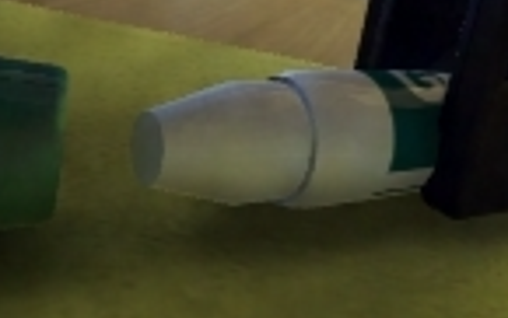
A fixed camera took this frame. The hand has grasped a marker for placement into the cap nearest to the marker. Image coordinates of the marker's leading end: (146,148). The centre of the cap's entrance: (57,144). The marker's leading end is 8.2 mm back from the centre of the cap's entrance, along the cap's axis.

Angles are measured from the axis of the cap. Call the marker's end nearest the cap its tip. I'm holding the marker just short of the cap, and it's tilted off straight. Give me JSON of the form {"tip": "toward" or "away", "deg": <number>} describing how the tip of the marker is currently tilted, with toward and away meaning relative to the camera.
{"tip": "toward", "deg": 14}
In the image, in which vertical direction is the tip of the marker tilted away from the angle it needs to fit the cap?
Down
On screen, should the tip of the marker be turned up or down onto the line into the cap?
up
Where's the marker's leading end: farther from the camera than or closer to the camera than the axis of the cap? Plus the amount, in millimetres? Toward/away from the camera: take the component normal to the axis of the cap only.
Hard to tell from this view: probably between 14.0 mm closer and 6.0 mm farther. I'd look again from closer, or from another side.
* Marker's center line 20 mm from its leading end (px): (301,138)
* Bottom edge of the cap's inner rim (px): (49,217)
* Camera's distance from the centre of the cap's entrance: 8.0 cm
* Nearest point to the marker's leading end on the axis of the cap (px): (143,146)
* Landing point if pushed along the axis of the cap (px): (58,146)
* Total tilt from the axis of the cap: 15°
